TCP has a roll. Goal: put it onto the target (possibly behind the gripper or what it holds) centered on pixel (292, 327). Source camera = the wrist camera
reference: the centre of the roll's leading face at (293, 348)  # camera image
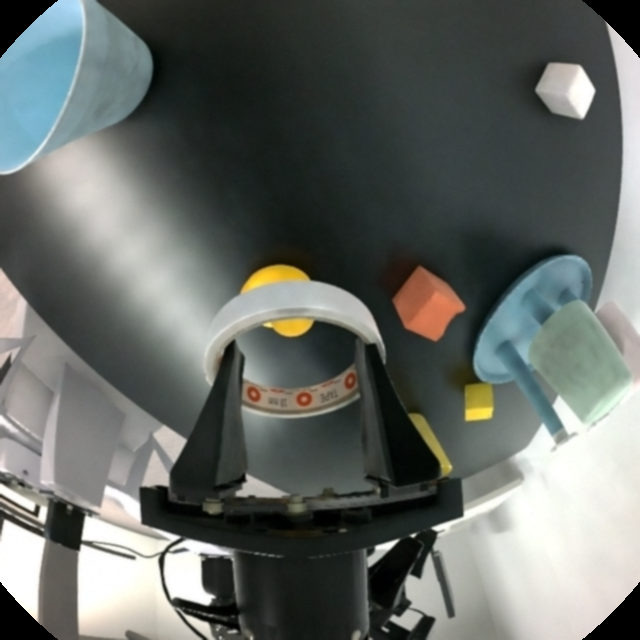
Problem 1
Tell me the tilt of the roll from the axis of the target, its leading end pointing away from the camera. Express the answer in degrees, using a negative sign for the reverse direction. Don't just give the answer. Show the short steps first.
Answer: If it were straight, the roll would be seen about 45° from end-on
It's seen about 50° from end-on
Its back end leans 50 - 45 = 5° further from the camera, so its leading end points nearer to the camera
Answer: -5
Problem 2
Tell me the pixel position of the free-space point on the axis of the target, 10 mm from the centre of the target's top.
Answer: (293, 339)
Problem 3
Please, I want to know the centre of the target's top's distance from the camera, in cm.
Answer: 16.4 cm
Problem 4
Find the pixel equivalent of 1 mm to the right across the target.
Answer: 1.7
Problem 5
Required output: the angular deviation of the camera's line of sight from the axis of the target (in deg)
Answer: 41
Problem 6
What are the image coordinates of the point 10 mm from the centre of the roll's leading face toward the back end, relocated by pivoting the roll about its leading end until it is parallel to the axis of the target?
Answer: (294, 362)
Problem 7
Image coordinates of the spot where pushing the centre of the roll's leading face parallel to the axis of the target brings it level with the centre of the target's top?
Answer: (291, 326)
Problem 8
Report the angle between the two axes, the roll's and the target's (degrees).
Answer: 5
